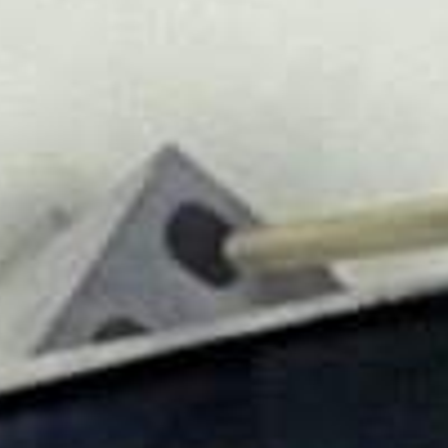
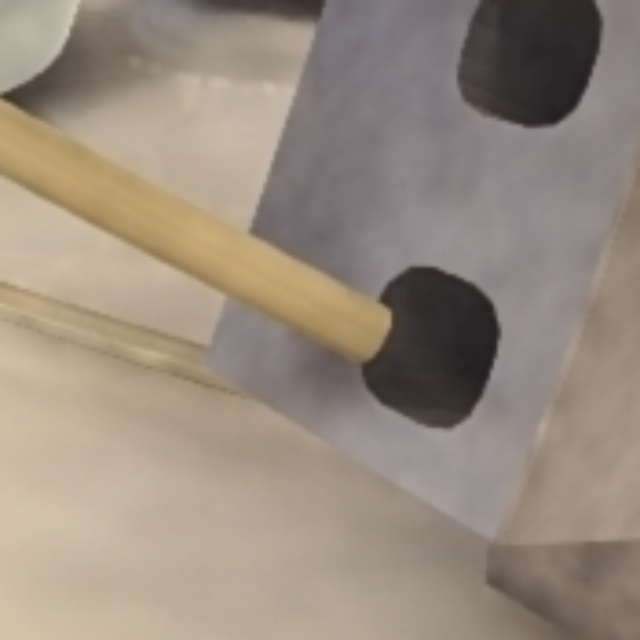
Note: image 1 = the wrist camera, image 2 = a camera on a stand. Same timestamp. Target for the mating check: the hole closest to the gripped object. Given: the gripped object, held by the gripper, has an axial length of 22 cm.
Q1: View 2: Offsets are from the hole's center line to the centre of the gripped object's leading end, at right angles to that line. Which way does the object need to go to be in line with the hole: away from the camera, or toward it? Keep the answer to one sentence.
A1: It needs to go toward the camera.

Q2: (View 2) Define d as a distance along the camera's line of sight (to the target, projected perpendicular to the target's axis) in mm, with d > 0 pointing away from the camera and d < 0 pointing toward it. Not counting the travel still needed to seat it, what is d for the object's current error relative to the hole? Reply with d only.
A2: 3.6

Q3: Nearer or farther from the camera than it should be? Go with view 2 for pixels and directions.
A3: farther

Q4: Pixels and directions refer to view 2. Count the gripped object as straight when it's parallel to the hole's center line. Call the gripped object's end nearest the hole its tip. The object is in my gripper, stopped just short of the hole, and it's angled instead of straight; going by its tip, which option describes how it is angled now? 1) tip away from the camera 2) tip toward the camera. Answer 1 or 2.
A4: 2

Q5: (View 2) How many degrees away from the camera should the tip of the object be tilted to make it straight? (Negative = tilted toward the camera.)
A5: 13°

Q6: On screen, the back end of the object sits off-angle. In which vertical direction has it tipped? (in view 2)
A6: Up

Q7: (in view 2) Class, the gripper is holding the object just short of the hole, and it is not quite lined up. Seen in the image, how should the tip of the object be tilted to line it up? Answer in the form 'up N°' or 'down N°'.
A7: up 15°

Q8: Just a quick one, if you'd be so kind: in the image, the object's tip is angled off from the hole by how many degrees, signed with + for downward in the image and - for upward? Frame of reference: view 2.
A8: +15°
